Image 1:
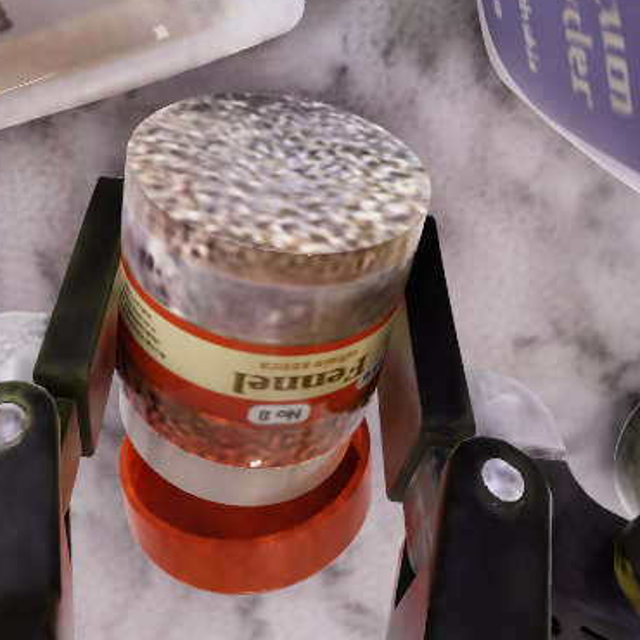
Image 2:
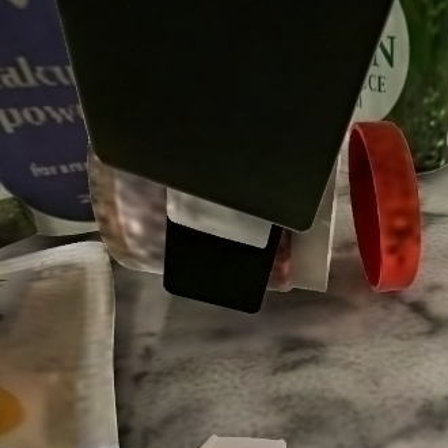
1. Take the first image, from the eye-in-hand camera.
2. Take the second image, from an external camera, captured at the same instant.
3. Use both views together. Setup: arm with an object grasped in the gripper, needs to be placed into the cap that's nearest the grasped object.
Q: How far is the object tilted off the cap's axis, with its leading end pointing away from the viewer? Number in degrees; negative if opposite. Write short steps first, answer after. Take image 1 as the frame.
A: If it were straight, the object would be seen about 52° from end-on
It's seen about 42° from end-on
Its rear end leans 52 - 42 = 10° toward the viewer, so its leading end points away from the viewer
Answer: 10
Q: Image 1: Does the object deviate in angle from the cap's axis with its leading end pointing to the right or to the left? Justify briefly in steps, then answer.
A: Leading end at (236, 395)
30 mm back along its center line: (260, 256)
If it were straight, that would be at (215, 239)
The difference has a component of 41.2 px to the right
At about 6.3 px/mm, that's 41.2 / 6.3 = 6.5 mm
Its rear end leans asin(6.5 / 30) = 13° that way, so its leading end points to the left
Answer: Left
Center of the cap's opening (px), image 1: (242, 437)
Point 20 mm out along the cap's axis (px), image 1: (229, 339)
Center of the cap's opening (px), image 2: (363, 212)
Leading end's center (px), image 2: (333, 217)
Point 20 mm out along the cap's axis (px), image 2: (288, 219)
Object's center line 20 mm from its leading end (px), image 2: (255, 203)
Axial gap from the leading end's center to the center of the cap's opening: 8.3 mm
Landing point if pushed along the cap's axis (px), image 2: (364, 215)
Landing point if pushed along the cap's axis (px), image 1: (242, 435)
